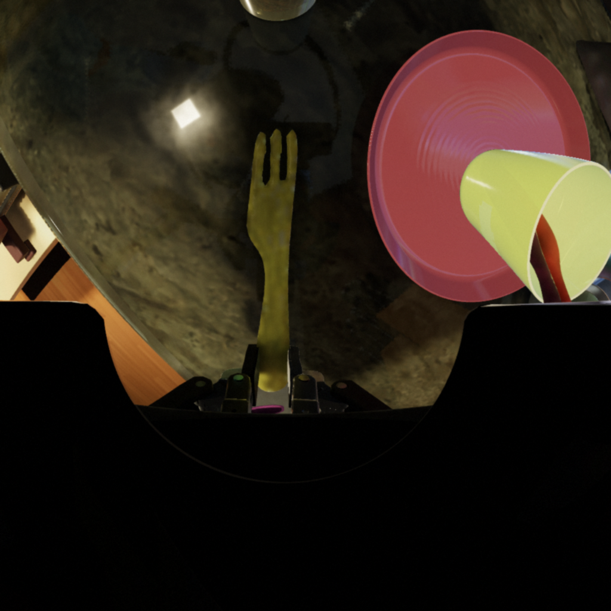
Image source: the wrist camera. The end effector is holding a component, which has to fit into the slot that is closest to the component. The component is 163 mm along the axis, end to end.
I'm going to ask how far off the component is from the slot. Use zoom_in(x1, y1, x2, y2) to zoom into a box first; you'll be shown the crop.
zoom_in(190, 270, 390, 470)
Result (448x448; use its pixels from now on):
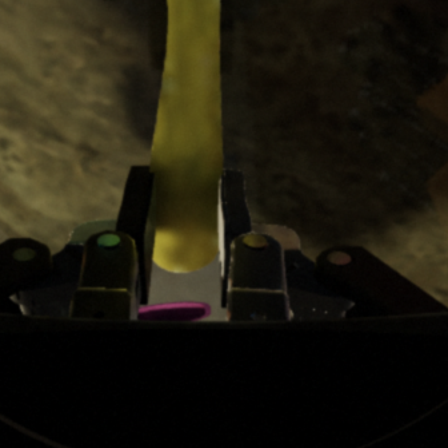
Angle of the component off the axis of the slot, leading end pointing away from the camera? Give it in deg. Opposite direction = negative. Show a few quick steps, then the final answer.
If it were straight, the component would be seen about 40° from end-on
It's seen about 44° from end-on
Its back end leans 44 - 40 = 4° away from the camera, so its leading end points toward the camera
Answer: -4
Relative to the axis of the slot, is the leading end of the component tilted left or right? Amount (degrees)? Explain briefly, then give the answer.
Leading end at [184, 270]
50 mm back along its center line: [181, 139]
If it were straight, that would be at [161, 150]
The difference has a component of 21.9 px right
At about 3.76 px/mm, that's 21.9 / 3.76 = 5.8 mm
Its back end leans asin(5.8 / 50) = 7° that way, so its leading end points left
Answer: Left, 7 degrees
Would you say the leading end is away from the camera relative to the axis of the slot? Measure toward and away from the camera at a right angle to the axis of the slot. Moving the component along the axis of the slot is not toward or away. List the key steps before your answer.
Leading end at [184, 270], slot at [166, 314]
Gap along the axis ≈ 29.3 mm
Pushed straight in, it lands at [194, 323]
Its miss has a component of 14.9 px toward the camera
Scale that way ≈ 2.31 px/mm
Offset = 14.9 / 2.31 = 6.5 mm
Answer: No
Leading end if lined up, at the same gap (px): [153, 261]
